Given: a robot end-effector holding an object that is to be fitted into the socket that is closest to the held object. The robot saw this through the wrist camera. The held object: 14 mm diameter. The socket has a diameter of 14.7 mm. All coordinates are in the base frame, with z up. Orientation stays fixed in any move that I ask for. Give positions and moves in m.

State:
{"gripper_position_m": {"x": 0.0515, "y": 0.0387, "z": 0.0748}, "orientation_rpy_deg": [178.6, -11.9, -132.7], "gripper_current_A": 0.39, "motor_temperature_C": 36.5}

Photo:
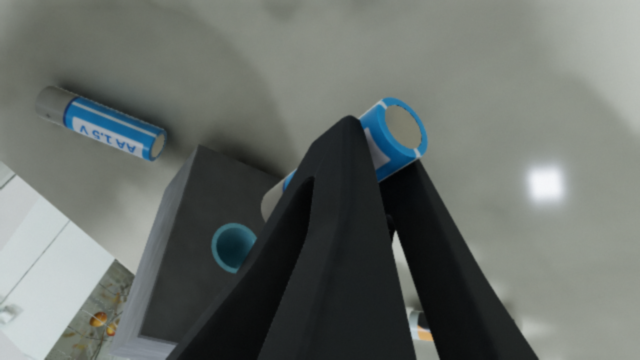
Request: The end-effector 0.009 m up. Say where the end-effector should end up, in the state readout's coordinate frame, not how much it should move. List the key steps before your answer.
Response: Now at {"x": 0.0515, "y": 0.0387, "z": 0.0748}
Move by {"x": 0.0000, "y": 0.0000, "z": 0.0090}
x: 0.0515 + 0.0000 = 0.0515
y: 0.0387 + 0.0000 = 0.0387
z: 0.0748 + 0.0090 = 0.0838
Answer: {"x": 0.0515, "y": 0.0387, "z": 0.0838}
